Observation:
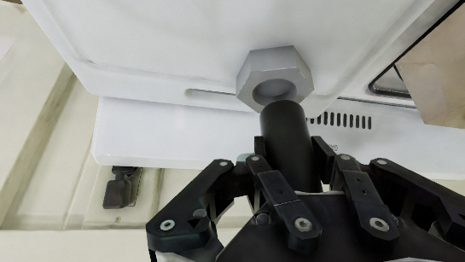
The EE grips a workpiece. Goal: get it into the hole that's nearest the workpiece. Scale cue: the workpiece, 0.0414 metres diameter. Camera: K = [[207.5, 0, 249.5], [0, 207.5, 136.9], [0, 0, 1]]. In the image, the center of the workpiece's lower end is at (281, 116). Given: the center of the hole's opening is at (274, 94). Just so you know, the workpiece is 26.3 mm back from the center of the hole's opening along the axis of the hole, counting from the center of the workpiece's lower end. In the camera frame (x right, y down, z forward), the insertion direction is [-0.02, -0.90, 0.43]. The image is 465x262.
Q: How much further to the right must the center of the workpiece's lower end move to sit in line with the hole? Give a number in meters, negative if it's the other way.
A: -0.005
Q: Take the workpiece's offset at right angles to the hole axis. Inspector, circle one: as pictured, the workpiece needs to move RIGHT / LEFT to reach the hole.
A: Left
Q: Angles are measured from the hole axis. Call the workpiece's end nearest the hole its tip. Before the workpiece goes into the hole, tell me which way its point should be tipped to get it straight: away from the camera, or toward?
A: Toward
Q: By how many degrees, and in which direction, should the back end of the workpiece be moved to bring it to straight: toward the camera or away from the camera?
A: 16°, away from the camera
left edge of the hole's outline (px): (252, 96)
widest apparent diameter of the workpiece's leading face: 45 px
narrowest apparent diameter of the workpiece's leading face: 32 px
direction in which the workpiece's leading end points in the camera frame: [-0.01, -0.75, 0.66]
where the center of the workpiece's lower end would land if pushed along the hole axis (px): (279, 93)
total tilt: 16°
